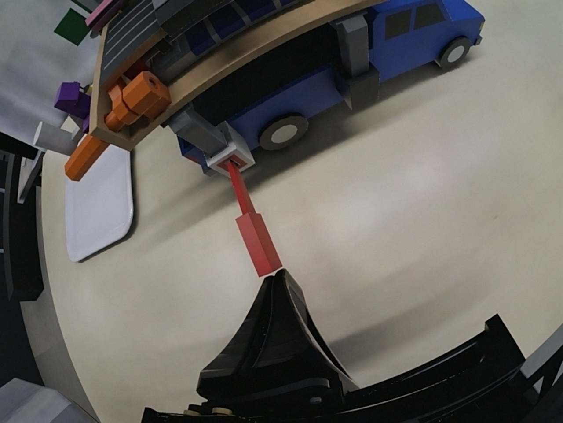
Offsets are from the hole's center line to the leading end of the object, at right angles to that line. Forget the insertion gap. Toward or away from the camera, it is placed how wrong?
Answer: Too much toward the camera
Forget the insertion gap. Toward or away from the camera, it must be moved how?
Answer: Away from the camera
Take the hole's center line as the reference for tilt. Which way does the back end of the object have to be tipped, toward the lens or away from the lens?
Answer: Toward the lens
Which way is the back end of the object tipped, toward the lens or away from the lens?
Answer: Away from the lens
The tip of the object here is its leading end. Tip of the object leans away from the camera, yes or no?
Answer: No
